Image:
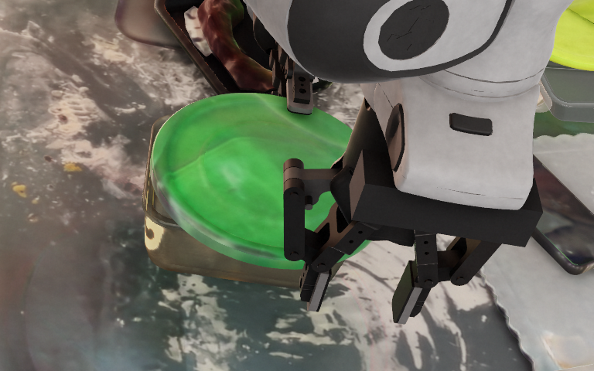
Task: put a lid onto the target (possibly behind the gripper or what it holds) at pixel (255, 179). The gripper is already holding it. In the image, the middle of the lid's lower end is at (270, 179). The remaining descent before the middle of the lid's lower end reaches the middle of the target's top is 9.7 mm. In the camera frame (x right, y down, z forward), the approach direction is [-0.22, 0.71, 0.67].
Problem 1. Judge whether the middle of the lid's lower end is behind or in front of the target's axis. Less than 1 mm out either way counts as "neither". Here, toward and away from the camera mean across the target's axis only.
In front
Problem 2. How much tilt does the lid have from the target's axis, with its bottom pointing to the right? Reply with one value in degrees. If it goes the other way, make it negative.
0
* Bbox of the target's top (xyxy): [139, 108, 364, 254]
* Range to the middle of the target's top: 97.2 cm
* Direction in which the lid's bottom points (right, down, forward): [-0.22, 0.72, 0.66]
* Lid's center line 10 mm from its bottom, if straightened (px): (273, 170)
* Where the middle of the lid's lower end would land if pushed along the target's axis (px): (267, 187)
